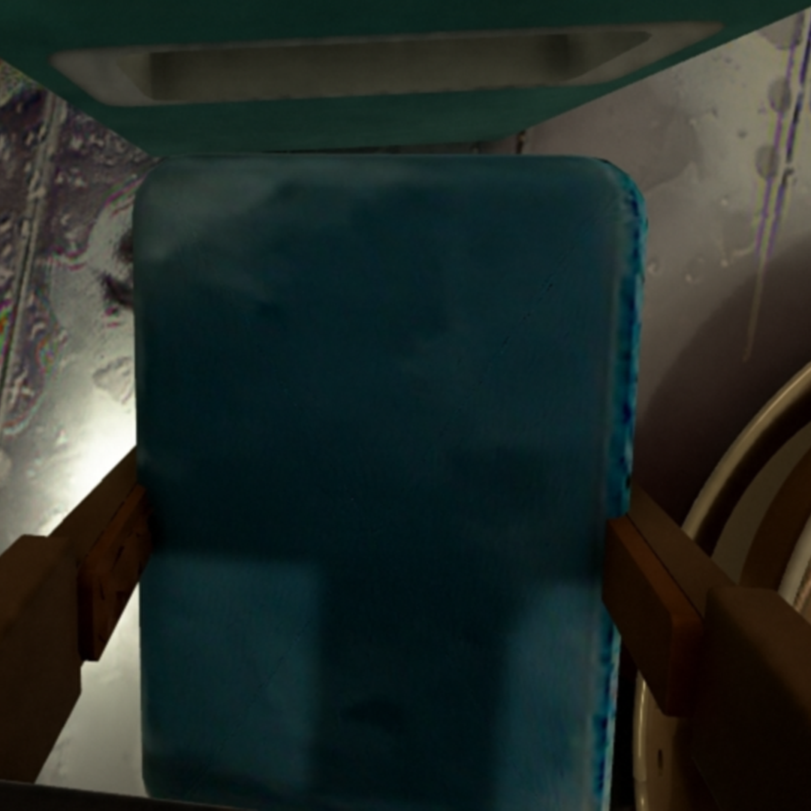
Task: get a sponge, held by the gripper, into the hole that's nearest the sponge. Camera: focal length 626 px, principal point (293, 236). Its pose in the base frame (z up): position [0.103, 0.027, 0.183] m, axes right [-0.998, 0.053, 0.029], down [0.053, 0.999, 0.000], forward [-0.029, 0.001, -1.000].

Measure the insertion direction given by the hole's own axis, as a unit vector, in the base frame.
[0.00, -1.00, 0.00]
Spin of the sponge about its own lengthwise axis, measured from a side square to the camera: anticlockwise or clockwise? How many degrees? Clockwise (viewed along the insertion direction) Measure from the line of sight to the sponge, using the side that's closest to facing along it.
clockwise, 2°
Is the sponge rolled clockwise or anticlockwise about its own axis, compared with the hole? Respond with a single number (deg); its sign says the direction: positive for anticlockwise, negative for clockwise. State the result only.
+8
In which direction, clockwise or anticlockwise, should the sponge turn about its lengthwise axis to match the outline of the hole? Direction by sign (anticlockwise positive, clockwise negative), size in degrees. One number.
-8
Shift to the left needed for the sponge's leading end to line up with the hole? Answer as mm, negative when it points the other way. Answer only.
-0.1
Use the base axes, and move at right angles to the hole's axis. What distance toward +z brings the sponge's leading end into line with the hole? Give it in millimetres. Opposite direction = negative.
-0.4
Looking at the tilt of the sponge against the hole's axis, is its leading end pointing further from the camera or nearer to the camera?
nearer
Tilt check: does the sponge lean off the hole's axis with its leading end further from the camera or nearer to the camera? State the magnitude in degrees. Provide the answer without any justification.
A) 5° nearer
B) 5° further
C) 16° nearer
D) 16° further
A
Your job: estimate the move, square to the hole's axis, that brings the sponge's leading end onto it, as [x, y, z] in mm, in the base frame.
[-0.2, 0.0, -0.4]
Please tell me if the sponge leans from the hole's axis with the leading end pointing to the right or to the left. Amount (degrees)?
right, 4°
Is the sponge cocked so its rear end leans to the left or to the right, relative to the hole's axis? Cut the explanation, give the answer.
left
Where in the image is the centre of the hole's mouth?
(374, 70)
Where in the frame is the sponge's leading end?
(378, 155)
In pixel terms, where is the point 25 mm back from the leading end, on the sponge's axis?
(374, 312)
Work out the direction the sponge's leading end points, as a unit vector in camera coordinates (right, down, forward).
[0.01, -0.99, -0.10]
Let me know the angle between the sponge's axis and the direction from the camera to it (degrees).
88°
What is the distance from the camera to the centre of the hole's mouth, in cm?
10.2 cm
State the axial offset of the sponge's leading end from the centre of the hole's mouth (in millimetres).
13.4 mm
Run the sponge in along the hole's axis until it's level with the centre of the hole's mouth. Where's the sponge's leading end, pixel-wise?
(373, 69)
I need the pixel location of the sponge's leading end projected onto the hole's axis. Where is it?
(378, 155)
